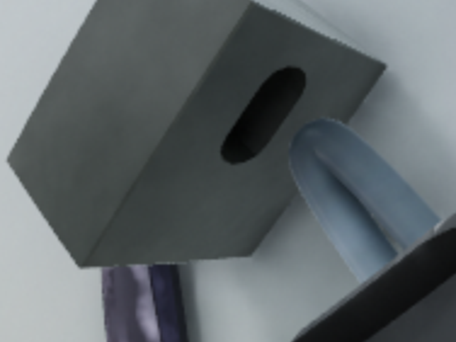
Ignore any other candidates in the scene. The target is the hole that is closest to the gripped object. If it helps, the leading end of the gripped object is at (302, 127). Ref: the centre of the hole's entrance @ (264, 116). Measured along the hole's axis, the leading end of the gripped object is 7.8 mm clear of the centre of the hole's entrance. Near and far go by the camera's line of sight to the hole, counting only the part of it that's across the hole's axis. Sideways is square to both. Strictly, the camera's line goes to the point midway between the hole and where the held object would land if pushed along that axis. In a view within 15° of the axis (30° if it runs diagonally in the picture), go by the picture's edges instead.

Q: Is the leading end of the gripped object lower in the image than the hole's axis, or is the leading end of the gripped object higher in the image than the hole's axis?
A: higher

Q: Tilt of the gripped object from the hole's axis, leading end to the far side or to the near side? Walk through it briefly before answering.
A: If it were straight, the gripped object would be seen about 63° from end-on
It's seen about 73° from end-on
Its back end leans 73 - 63 = 10° to the far side, so its leading end points to the near side
=> near side

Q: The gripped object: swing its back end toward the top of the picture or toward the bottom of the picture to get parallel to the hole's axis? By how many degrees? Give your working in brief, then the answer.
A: Leading end at (302, 127)
20 mm back along its center line: (365, 207)
If it were straight, that would be at (375, 192)
The difference has a component of 18.3 px toward the bottom of the picture
At about 5.41 px/mm, that's 18.3 / 5.41 = 3.4 mm
Its back end leans asin(3.4 / 20) = 10° that way, so its leading end points toward the top of the picture
=> 10 degrees up
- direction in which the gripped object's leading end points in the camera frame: [-0.59, -0.72, 0.38]
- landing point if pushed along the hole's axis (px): (276, 104)
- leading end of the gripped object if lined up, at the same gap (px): (290, 140)
